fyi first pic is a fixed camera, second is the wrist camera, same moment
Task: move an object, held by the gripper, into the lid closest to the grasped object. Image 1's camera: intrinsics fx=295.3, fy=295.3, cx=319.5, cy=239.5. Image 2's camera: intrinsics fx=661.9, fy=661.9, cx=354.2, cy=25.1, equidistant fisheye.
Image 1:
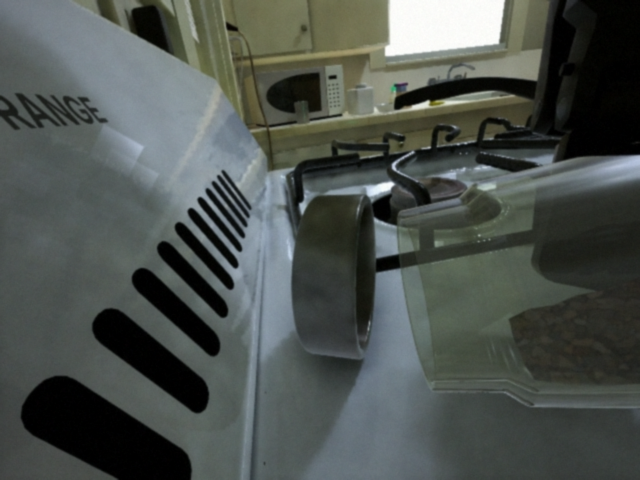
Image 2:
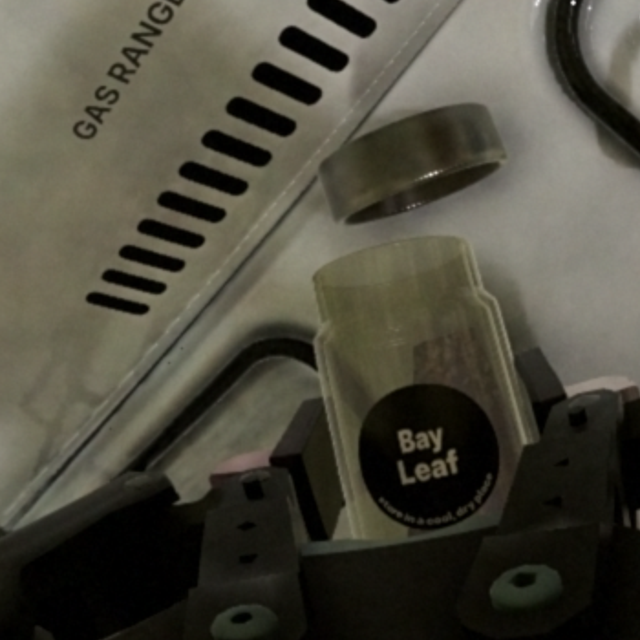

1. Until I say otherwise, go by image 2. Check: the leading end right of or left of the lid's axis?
left

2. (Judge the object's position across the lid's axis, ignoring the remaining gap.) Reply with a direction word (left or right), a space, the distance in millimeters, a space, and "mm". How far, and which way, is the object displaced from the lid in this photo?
left 13 mm

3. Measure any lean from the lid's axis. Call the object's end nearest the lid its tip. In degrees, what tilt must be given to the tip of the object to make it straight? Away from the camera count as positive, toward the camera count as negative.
-12°

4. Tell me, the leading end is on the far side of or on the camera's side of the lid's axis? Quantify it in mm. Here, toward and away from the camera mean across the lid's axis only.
3 mm to the far side

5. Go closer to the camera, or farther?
Closer.

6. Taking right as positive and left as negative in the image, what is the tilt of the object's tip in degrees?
6°
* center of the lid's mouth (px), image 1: (367, 274)
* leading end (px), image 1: (417, 295)
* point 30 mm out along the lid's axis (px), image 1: (491, 280)
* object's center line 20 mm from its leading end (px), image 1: (522, 282)
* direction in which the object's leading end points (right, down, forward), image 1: [-0.91, 0.20, 0.37]
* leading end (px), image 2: (391, 264)
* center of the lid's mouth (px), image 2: (423, 195)
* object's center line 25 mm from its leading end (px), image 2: (415, 366)
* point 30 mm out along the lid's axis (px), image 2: (468, 314)
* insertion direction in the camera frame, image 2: [-0.33, -0.86, 0.39]
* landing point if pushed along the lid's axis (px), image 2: (373, 214)
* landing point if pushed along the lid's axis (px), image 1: (360, 291)

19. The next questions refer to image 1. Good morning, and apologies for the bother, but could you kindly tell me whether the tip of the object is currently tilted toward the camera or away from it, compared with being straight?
Away

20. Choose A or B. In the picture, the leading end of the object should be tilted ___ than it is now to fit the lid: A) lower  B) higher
B

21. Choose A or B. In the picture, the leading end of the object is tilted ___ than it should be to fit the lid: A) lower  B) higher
A
